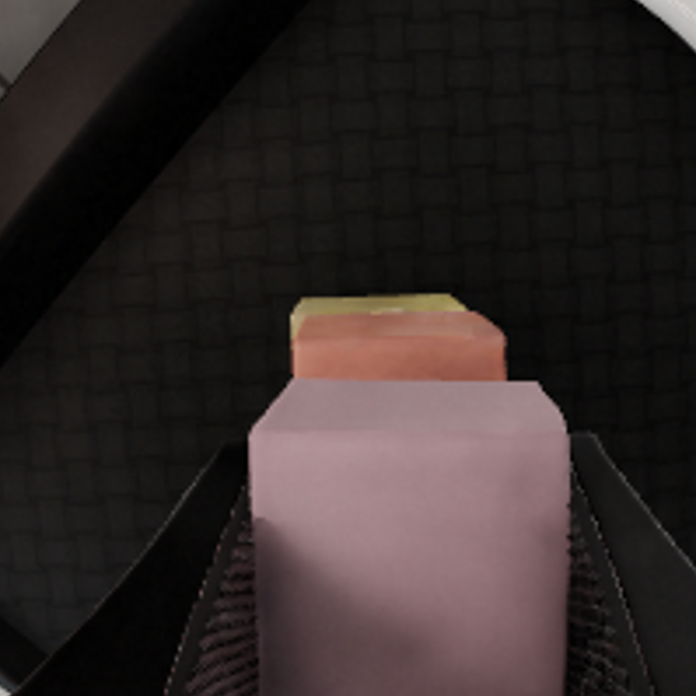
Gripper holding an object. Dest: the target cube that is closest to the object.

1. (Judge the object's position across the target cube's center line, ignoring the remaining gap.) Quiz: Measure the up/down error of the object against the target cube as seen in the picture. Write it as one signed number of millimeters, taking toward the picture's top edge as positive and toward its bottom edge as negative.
-2.8 mm
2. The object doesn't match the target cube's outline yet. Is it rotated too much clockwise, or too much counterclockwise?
It's rotated too much clockwise.
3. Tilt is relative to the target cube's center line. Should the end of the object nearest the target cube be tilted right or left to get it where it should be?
left
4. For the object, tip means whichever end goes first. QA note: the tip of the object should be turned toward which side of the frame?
Left
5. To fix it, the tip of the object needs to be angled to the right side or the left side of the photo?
It needs to be angled to the left side.
